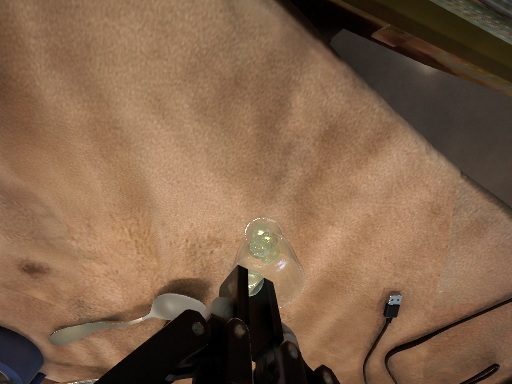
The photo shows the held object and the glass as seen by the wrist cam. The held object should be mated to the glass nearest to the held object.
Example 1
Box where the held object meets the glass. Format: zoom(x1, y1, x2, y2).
zoom(120, 164, 340, 384)
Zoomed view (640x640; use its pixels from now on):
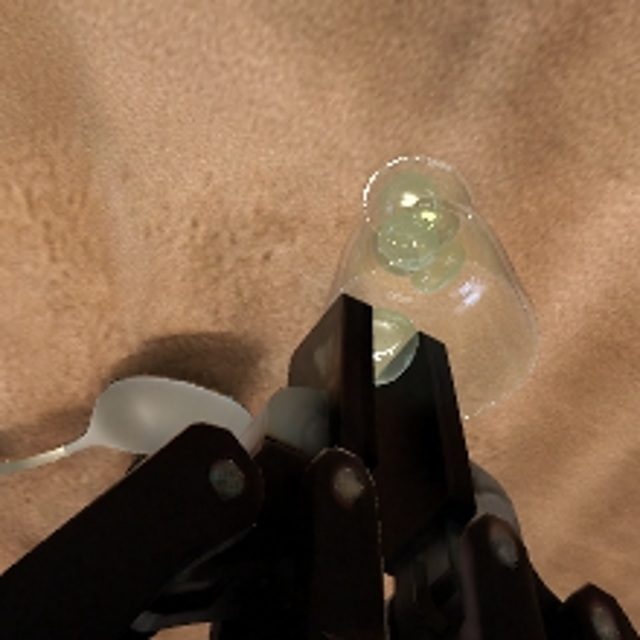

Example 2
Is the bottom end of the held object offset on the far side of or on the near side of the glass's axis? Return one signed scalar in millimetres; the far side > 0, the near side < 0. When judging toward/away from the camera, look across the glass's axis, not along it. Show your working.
Leading end at (375, 335), glass at (428, 347)
Gap along the axis ≈ 4.1 mm
Pushed straight in, it lands at (375, 321)
Its miss has a component of 27.9 px to the near side
Scale that way ≈ 3.35 px/mm
Offset = 27.9 / 3.35 = 8.3 mm
Final answer: -8.3

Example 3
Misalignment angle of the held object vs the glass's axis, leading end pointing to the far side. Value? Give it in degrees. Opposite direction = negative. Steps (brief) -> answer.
If it were straight, the held object would be seen about 45° from end-on
It's seen about 41° from end-on
Its tail end leans 45 - 41 = 4° to the near side, so its leading end points to the far side
Final answer: +4
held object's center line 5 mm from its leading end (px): (375, 352)
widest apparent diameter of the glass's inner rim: 210 px
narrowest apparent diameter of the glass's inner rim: 158 px
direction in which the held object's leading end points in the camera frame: [-0.03, -0.33, 0.94]
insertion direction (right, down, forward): [-0.01, -0.39, 0.92]
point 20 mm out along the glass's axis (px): (434, 426)
